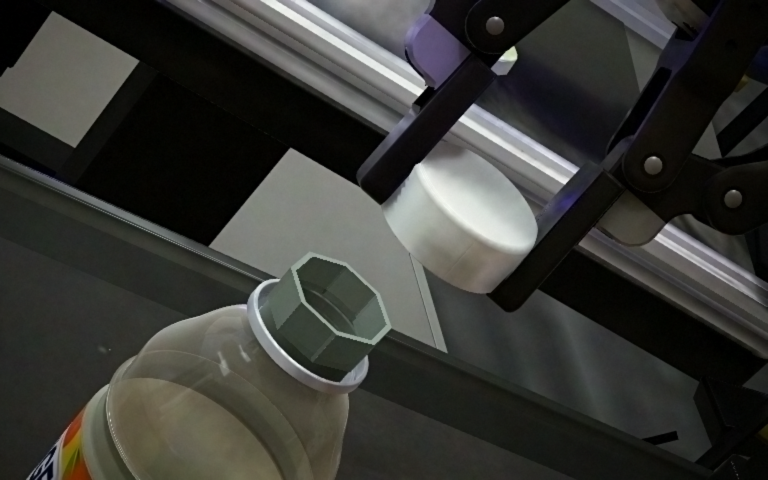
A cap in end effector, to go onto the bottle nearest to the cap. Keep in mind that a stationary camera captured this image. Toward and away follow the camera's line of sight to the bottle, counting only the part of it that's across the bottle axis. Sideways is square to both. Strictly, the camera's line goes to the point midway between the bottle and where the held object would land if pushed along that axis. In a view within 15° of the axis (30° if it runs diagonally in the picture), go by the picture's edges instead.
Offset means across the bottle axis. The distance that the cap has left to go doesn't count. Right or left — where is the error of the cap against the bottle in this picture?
Right
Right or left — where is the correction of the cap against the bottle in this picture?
Left
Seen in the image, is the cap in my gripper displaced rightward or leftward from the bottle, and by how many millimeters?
Rightward, 7.3 mm
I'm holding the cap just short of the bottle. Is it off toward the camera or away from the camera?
It's off toward the camera.
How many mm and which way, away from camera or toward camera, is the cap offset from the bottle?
9.7 mm toward the camera.
